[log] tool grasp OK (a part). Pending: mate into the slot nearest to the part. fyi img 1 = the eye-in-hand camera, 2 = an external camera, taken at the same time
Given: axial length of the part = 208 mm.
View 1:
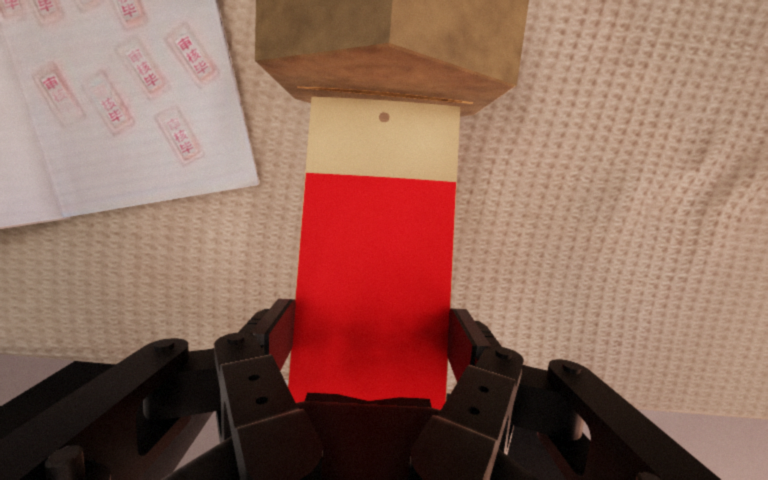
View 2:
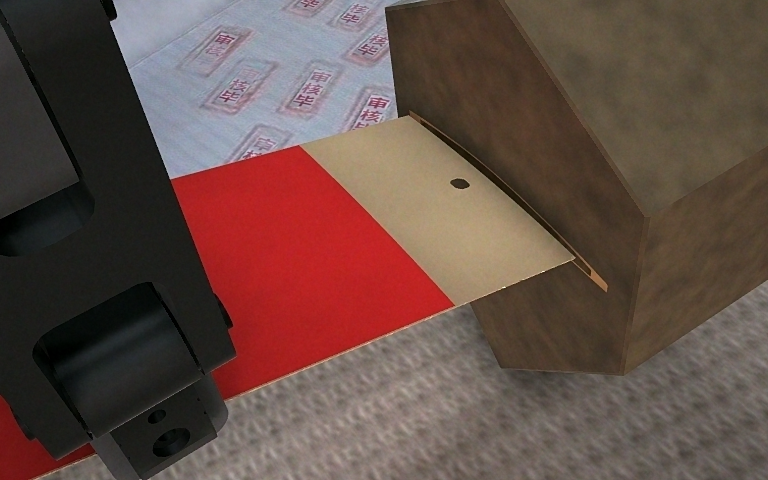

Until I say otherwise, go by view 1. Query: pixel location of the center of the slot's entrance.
[385, 94]
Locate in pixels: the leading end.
[386, 100]
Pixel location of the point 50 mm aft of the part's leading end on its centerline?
[379, 206]
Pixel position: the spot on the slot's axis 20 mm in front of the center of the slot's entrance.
[382, 137]
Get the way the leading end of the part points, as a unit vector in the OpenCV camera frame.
[0.06, -1.00, 0.07]
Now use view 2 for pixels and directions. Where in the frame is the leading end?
[485, 178]
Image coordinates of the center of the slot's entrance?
[497, 185]
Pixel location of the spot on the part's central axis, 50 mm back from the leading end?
[320, 232]
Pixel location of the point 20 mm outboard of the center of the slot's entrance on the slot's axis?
[436, 218]
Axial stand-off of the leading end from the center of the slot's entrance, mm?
4 mm
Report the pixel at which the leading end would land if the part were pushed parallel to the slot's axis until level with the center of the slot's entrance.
[498, 171]
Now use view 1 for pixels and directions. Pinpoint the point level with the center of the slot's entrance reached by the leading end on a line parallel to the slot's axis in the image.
[387, 91]
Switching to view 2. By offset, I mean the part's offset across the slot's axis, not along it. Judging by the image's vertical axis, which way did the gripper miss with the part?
Up
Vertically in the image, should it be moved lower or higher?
Lower
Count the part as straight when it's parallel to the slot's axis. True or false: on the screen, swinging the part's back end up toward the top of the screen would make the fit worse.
True
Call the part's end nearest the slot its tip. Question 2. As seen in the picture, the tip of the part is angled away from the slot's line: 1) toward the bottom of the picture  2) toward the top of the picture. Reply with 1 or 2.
1
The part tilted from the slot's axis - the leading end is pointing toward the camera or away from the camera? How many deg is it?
away, 11°
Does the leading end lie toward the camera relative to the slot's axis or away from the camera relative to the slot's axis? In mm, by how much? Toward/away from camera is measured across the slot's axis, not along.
toward, 5 mm
